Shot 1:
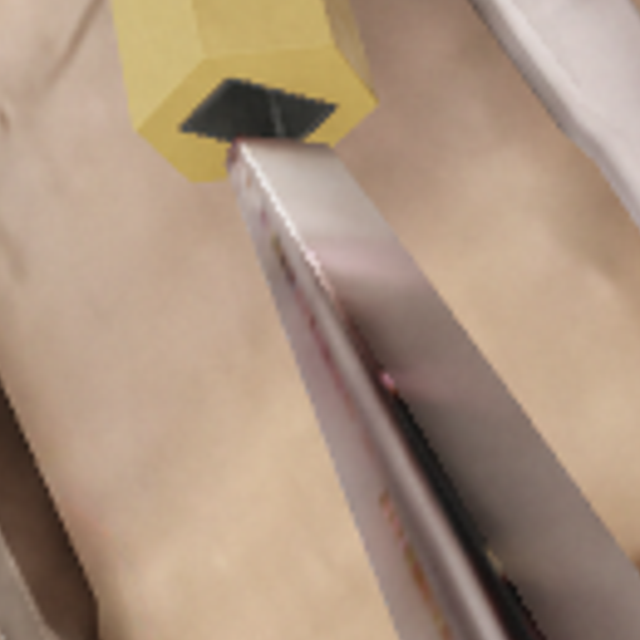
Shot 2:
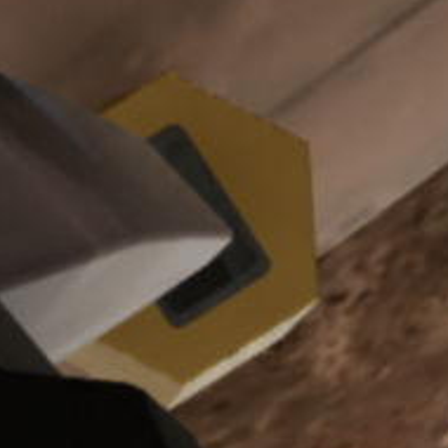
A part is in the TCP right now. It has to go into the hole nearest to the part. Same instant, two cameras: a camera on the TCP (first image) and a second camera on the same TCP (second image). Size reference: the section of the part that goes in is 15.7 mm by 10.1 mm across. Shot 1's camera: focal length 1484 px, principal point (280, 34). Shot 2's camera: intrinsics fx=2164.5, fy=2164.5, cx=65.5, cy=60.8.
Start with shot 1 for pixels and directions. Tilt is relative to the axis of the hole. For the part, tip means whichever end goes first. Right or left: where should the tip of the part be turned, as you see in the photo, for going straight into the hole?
right
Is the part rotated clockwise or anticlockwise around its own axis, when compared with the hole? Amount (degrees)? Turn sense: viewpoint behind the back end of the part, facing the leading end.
11° anticlockwise
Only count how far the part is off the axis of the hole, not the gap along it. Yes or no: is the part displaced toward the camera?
No
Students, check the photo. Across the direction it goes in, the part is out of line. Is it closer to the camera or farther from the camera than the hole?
Farther
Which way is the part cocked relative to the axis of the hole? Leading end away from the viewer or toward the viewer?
away
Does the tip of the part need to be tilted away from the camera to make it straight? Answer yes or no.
no
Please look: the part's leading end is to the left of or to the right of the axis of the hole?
right
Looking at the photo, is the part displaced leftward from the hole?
No
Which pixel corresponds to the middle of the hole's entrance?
(258, 117)
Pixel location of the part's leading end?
(275, 150)
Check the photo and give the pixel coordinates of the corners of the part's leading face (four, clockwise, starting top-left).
(232, 129), (329, 138), (315, 170), (219, 162)
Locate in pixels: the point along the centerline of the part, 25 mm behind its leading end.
(339, 273)
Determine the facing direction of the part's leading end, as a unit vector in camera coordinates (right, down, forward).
[-0.32, -0.55, 0.77]
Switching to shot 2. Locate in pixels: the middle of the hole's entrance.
(176, 224)
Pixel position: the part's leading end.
(171, 201)
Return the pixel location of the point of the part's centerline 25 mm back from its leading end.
(127, 211)
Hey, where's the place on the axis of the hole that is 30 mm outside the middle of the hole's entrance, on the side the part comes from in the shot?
(194, 176)
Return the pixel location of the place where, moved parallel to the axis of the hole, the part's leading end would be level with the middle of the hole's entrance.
(169, 208)
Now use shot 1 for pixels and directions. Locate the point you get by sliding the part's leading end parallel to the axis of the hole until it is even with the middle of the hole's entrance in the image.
(268, 121)
